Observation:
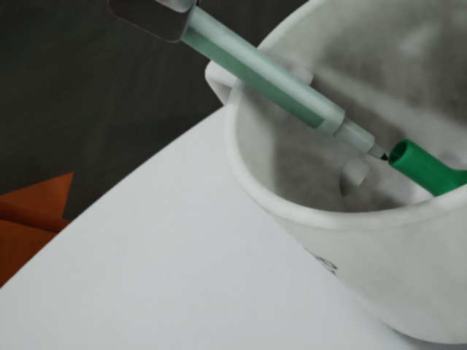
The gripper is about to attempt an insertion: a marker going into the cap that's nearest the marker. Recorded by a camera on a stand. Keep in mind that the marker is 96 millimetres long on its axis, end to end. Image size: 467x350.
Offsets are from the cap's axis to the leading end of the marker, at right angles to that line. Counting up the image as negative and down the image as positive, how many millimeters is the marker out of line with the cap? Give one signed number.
+4 mm

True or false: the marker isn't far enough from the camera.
True

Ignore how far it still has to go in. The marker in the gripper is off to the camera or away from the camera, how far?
To the camera, 2 mm.
